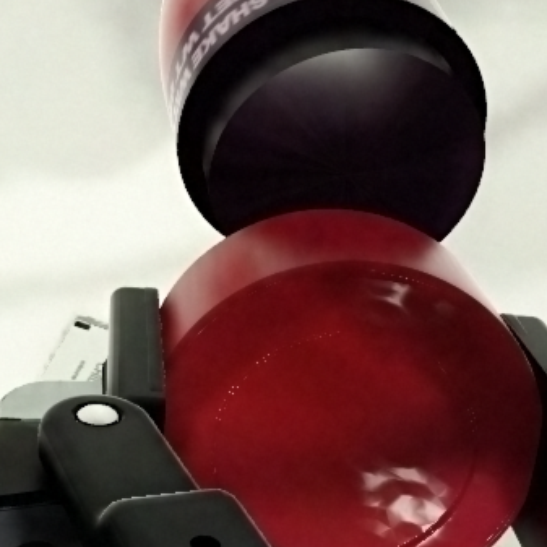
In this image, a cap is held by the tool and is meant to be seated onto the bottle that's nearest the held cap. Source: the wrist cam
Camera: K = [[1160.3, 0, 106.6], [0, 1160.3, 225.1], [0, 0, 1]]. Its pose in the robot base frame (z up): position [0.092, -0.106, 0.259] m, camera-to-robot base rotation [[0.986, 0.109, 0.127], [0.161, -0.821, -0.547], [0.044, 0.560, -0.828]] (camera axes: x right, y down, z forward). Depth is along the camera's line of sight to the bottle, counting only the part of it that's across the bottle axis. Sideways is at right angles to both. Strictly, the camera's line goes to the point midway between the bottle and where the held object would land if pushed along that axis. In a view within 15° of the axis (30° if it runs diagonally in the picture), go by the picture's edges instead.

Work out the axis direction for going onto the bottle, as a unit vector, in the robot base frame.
[0.00, 0.00, -1.00]
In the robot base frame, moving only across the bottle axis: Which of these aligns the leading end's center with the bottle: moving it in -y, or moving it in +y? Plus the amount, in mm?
16.9 mm +y
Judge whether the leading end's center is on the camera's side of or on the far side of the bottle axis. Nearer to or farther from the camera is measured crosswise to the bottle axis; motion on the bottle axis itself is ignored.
far side
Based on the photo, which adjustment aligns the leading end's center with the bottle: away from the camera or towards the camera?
towards
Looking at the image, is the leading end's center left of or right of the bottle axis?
left
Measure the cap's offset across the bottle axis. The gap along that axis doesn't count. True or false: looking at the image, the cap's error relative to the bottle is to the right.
False
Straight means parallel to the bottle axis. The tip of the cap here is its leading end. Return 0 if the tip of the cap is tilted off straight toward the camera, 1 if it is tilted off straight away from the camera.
1
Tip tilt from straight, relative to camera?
16° away from the camera.
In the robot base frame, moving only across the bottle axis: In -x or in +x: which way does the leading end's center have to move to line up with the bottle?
+x
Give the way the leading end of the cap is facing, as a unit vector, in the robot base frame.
[0.12, -0.24, -0.96]
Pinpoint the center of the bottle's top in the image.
(346, 174)
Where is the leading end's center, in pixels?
(320, 376)
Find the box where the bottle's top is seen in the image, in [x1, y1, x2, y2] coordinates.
[209, 48, 486, 286]
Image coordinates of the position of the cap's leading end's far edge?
(373, 519)
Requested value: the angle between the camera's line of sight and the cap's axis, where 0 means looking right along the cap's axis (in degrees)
28
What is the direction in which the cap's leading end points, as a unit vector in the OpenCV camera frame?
[0.04, -0.33, 0.94]
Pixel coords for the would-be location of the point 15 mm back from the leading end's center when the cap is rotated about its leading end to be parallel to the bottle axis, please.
(343, 453)
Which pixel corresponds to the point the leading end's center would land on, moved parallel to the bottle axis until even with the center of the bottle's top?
(286, 260)
